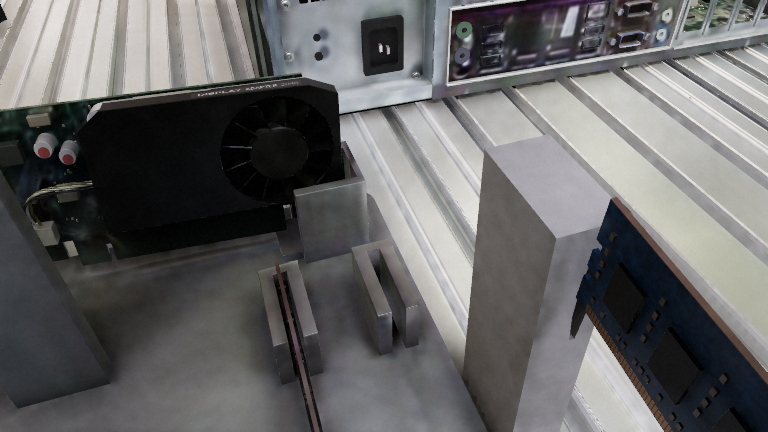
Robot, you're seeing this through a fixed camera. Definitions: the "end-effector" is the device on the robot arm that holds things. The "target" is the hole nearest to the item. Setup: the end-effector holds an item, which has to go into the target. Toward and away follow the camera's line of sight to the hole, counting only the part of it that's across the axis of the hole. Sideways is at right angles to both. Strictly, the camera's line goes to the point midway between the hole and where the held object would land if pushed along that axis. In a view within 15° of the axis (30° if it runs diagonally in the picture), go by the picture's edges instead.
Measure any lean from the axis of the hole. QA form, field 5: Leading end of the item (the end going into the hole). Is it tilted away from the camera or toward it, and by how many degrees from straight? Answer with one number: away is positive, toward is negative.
-2°
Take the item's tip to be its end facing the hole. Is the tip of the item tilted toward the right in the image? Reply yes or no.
yes
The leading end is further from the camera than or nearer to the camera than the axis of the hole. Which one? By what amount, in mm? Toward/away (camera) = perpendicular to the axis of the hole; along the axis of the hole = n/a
20.5 mm nearer
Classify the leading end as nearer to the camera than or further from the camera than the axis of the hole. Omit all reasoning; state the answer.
nearer
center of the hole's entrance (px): [583, 300]
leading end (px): [594, 251]
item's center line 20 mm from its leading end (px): [653, 331]
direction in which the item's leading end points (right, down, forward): [-0.28, -0.67, 0.69]
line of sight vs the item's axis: 59°
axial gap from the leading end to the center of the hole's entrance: 4.1 mm
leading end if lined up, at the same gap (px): [593, 313]
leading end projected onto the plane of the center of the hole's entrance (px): [583, 238]
